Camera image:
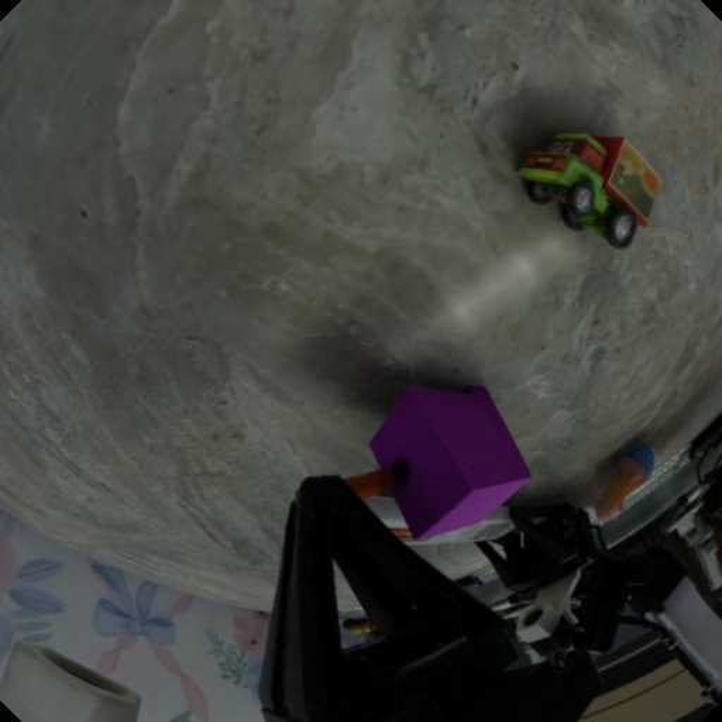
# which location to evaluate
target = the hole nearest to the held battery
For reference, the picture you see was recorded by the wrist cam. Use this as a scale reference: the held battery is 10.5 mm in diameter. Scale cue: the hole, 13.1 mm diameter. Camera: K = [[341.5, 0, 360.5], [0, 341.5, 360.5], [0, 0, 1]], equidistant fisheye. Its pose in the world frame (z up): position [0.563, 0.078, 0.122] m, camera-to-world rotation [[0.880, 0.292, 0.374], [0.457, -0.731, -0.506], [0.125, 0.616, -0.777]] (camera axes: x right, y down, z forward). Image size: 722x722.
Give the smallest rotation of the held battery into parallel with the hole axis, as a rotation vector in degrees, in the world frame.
[0, -10, -1]

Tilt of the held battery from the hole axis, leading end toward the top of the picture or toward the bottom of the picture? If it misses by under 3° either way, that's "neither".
Up

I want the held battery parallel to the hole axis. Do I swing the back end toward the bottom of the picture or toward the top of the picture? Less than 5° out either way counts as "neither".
Up

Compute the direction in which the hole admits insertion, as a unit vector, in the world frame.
[0.97, 0.00, -0.22]

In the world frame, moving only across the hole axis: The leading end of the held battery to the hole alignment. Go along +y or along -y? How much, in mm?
+y, 7 mm

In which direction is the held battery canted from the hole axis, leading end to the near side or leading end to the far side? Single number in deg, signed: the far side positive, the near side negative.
4

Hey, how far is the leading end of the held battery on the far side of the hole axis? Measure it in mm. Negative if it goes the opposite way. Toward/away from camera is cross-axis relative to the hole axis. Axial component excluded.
7

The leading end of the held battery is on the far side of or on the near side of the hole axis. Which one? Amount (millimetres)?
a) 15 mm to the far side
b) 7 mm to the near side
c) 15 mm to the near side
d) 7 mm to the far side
d

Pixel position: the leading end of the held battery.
(387, 479)

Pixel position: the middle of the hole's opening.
(400, 472)

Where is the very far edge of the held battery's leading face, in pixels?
(379, 479)

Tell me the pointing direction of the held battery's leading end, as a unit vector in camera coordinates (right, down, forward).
[0.77, 0.01, 0.64]

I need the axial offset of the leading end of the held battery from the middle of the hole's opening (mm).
2 mm

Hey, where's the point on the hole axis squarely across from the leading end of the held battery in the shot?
(396, 472)

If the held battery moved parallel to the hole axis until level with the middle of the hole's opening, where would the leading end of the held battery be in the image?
(390, 479)

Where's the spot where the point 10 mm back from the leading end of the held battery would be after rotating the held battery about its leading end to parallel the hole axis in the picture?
(368, 480)
